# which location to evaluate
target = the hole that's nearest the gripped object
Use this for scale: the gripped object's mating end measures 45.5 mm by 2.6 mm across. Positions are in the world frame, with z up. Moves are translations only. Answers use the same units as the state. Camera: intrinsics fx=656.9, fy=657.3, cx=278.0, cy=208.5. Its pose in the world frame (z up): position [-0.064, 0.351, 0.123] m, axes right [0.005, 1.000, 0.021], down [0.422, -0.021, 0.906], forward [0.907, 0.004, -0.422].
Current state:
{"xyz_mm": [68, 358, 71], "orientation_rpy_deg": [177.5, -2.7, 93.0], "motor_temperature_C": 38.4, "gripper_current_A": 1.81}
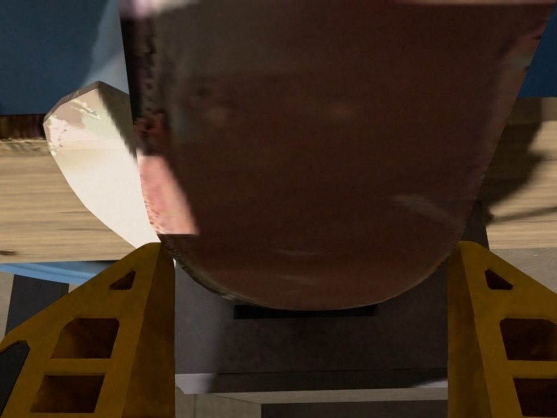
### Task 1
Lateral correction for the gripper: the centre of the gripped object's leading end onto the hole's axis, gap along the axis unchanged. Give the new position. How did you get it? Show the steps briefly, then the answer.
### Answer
Now at [68, 358, 71]
Move by [0, 0, 1]
x: 68 + 0 = 68
y: 358 + 0 = 358
z: 71 + 1 = 72
Final answer: [68, 358, 72]

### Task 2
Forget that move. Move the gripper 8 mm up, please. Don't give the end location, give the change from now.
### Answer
[0, 0, 8]
